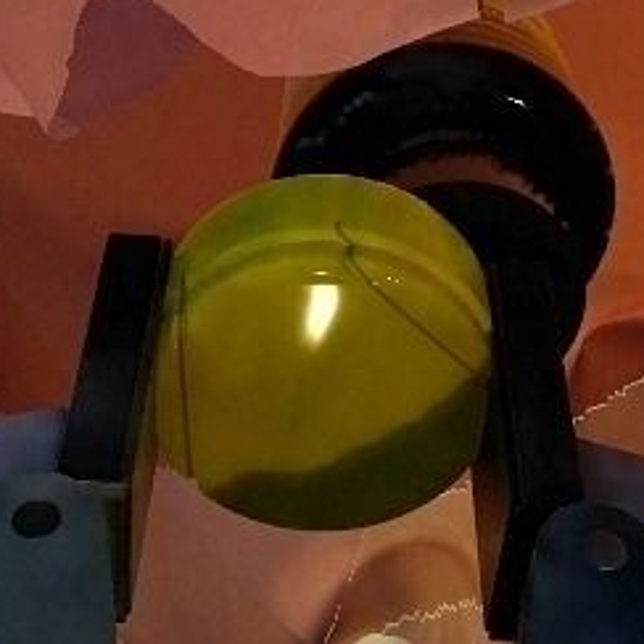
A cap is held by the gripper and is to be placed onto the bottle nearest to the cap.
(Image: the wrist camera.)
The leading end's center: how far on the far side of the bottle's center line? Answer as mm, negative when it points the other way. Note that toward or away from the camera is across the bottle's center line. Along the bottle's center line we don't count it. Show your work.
Leading end at [326, 315], bottle at [457, 299]
Gap along the axis ≈ 4.7 mm
Pushed straight on, it lands at [326, 297]
Its miss has a component of 11.6 px nearer to the camera
Scale that way ≈ 7.12 px/mm
Offset = 11.6 / 7.12 = 1.6 mm
Final answer: -1.6
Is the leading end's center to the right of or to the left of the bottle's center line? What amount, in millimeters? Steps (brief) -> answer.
Leading end at [326, 315], bottle at [457, 299]
Gap along the axis ≈ 4.7 mm
Pushed straight on, it lands at [326, 297]
Its miss has a component of 130.5 px to the left
Scale that way ≈ 8.02 px/mm
Offset = 130.5 / 8.02 = 16.3 mm
Final answer: left, 16.3 mm
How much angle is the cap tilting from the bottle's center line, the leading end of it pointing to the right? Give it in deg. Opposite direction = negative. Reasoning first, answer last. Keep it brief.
Leading end at [326, 315]
10 mm back along its center line: [324, 367]
If it were straight, that would be at [325, 357]
The difference has a component of 2.0 px to the left
At about 8.73 px/mm, that's 2.0 / 8.73 = 0.2 mm
Its tail end leans asin(0.2 / 10) = 1° that way, so its leading end points to the right
Final answer: 1
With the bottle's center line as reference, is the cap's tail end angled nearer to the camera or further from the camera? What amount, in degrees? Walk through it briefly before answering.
Leading end at [326, 315]
10 mm back along its center line: [324, 367]
If it were straight, that would be at [325, 357]
The difference has a component of 9.4 px further from the camera
At about 7.6 px/mm, that's 9.4 / 7.6 = 1.2 mm
Its tail end leans asin(1.2 / 10) = 7° that way, so its leading end points nearer to the camera
Final answer: further, 7 degrees
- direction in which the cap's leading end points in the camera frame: [-0.04, -0.48, 0.88]
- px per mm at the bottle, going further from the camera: 7.1
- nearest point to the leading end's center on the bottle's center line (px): [460, 318]
